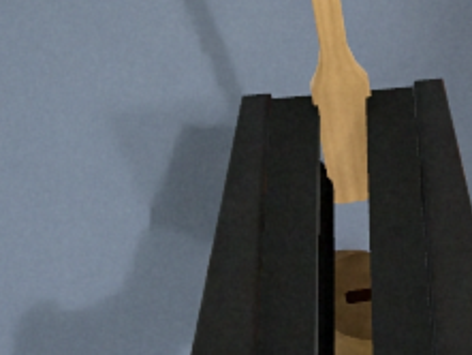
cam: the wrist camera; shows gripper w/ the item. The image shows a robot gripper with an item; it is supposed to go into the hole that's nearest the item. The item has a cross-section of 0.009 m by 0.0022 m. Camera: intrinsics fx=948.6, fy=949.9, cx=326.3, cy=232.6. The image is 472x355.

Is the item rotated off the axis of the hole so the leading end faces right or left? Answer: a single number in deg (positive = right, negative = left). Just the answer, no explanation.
6
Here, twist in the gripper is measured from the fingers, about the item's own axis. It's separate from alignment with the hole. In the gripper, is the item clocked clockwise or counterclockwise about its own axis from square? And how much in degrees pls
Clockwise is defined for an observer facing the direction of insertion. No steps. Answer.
counterclockwise, 6°
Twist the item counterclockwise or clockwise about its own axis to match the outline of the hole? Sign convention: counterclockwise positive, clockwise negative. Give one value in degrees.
4
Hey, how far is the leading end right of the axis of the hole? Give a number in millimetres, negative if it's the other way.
-2.4
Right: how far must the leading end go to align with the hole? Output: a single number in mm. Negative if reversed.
2.4
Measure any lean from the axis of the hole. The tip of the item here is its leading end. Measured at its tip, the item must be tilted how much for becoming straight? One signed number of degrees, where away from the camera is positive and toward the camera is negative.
-4°
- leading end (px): (357,196)
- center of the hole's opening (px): (369,294)
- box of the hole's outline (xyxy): [343, 284, 395, 304]
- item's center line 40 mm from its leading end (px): (329,22)
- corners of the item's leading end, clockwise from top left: (331,195), (381,187), (383,196), (333,205)
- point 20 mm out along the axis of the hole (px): (370,229)
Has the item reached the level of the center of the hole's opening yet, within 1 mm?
no
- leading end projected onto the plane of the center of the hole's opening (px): (357,295)
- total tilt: 7°
